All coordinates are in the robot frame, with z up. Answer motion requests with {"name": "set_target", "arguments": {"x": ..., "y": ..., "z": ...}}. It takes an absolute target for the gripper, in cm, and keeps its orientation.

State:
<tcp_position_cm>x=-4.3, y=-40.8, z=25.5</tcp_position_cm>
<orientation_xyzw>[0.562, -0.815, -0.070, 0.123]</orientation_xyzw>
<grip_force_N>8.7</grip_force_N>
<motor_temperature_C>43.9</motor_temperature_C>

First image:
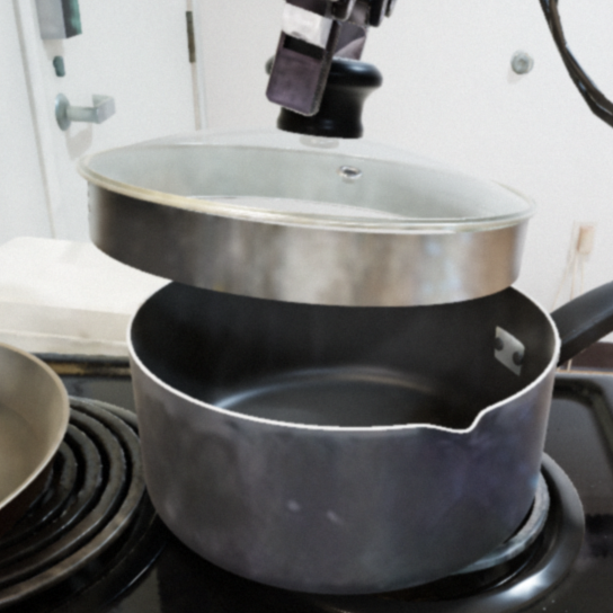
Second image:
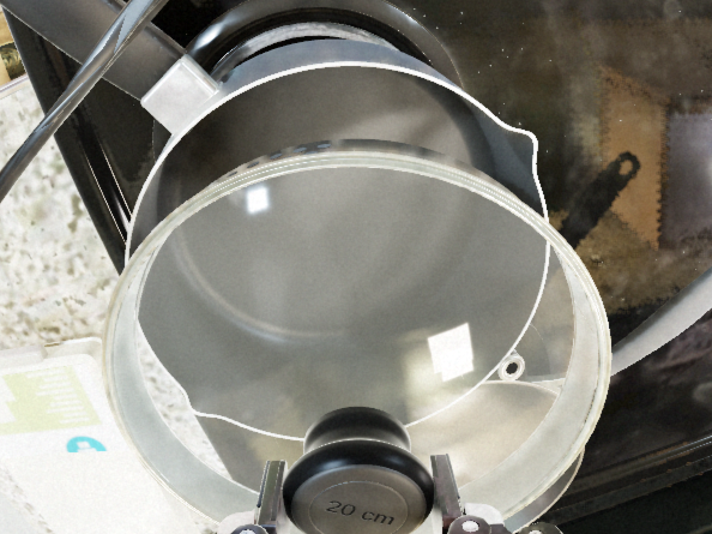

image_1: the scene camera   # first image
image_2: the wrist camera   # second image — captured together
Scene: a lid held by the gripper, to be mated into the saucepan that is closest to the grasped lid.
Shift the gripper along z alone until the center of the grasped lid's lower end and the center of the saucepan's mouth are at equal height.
{"name": "set_target", "arguments": {"x": -4.3, "y": -40.8, "z": 21.8}}
